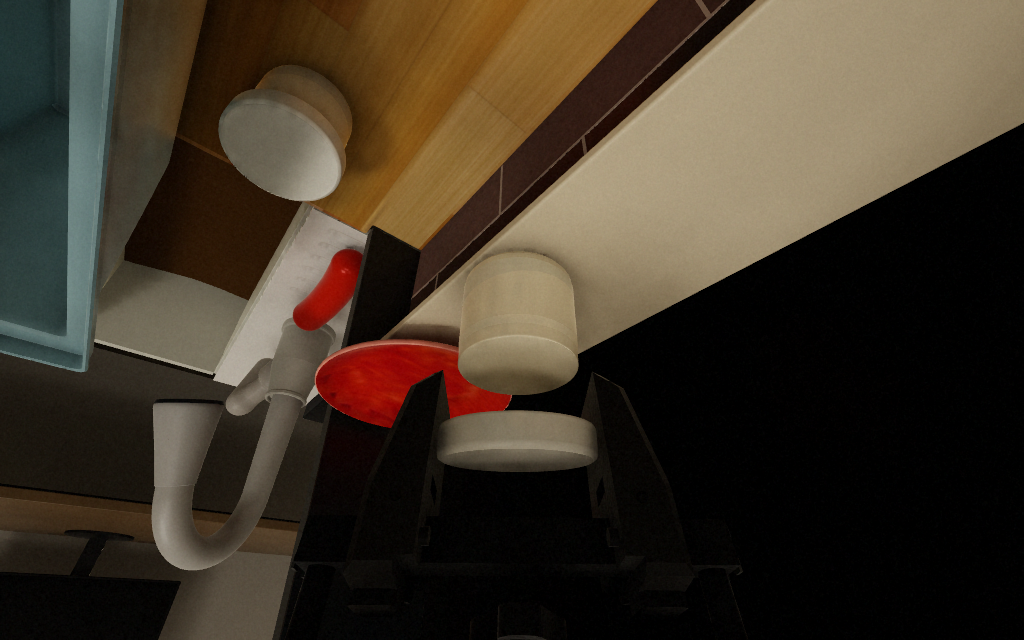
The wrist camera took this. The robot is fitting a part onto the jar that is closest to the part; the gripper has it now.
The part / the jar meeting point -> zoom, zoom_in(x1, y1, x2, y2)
zoom_in(360, 290, 610, 540)
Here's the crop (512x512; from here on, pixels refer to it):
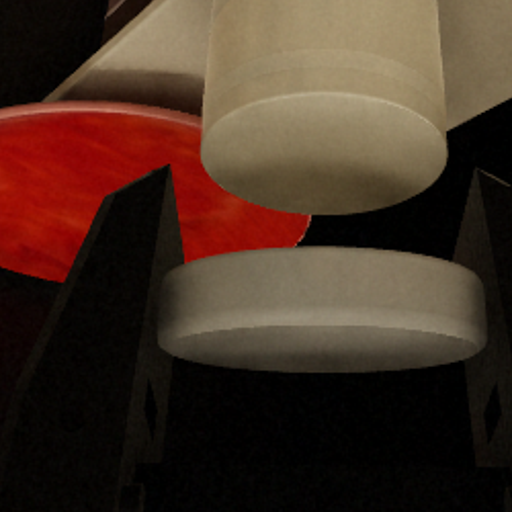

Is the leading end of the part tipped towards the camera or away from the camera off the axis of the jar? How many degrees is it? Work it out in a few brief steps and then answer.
Leading end at (321, 287)
10 mm back along its center line: (321, 361)
If it were straight, that would be at (321, 359)
The difference has a component of 3.4 px away from the camera
At about 2.22 px/mm, that's 3.4 / 2.22 = 1.5 mm
Its tail end leans asin(1.5 / 10) = 9° that way, so its leading end points towards the camera
=> Towards, 9°

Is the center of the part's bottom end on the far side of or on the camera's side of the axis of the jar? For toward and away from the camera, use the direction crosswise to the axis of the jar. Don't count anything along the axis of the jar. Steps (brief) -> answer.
Leading end at (321, 287), jar at (323, 162)
Gap along the axis ≈ 21.7 mm
Pushed straight on, it lands at (322, 152)
Its miss has a component of 9.5 px towards the camera
Scale that way ≈ 3.12 px/mm
Offset = 9.5 / 3.12 = 3.0 mm
=> Camera's side

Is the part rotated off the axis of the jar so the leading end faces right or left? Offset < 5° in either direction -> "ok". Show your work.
Leading end at (321, 287)
10 mm back along its center line: (321, 361)
If it were straight, that would be at (321, 359)
The difference has a component of 0.5 px right
At about 7.39 px/mm, that's 0.5 / 7.39 = 0.1 mm
Its tail end leans asin(0.1 / 10) = 1° that way, so its leading end points left
=> ok
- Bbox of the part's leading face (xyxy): [161, 245, 483, 317]
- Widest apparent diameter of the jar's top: 247 px
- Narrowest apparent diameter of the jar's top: 120 px
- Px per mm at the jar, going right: 6.3
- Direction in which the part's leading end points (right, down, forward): [0.01, -0.89, 0.45]
